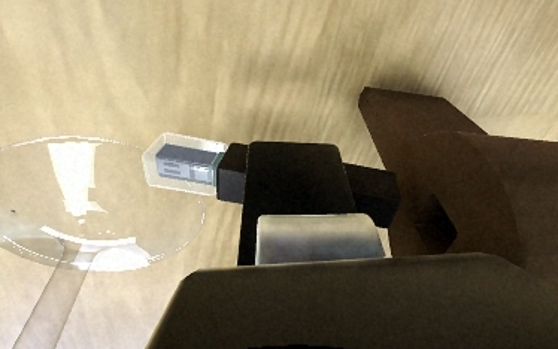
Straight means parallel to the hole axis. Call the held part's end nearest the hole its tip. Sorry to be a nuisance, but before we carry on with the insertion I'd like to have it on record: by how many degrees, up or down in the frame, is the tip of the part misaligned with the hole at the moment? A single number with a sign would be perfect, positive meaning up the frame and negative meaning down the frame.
-9°

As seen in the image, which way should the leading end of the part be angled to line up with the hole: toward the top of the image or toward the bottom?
top

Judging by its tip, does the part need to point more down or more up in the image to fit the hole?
up

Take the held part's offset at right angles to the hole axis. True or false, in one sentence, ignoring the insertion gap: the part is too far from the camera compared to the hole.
True, it is too far from the camera.

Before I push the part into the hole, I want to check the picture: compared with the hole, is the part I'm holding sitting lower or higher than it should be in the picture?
higher

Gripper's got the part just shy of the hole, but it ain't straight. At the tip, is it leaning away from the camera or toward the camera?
Toward

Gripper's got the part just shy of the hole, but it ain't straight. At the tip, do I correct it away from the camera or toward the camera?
Away
